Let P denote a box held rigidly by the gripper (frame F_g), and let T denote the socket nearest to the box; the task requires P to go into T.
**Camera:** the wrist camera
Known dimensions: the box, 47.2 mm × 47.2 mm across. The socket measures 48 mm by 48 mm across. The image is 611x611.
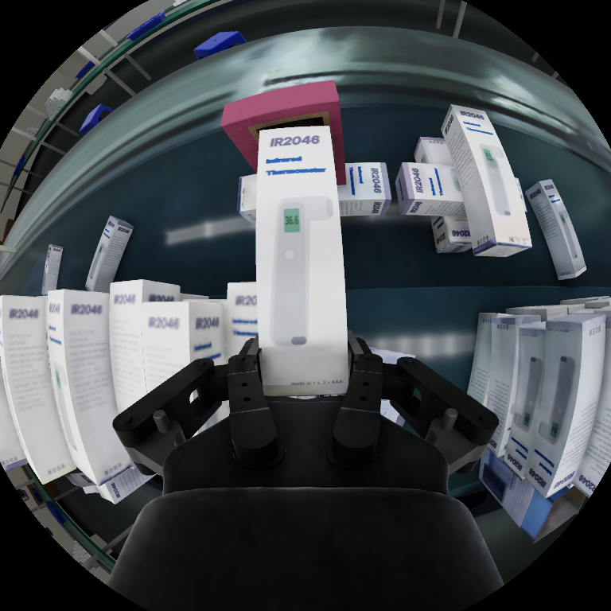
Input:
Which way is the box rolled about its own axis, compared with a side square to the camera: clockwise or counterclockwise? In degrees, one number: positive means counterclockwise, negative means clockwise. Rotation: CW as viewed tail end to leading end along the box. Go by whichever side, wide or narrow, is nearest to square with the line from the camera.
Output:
2
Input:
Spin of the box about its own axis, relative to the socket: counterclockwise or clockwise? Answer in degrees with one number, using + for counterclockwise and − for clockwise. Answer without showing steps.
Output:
-9
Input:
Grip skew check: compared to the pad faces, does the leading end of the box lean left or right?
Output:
Left
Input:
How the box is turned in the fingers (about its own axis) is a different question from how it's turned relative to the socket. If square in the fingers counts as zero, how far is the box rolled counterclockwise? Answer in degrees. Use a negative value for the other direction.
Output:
1
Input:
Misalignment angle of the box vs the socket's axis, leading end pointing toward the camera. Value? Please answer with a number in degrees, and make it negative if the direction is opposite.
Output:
0
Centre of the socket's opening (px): (295, 142)
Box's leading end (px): (296, 146)
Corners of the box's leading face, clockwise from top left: (259, 129), (329, 125), (325, 162), (270, 165)
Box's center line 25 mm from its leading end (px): (297, 172)
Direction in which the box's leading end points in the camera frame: [-0.04, -1.00, 0.03]
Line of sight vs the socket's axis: 48 degrees
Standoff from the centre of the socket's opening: 6.9 mm
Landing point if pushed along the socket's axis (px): (295, 140)
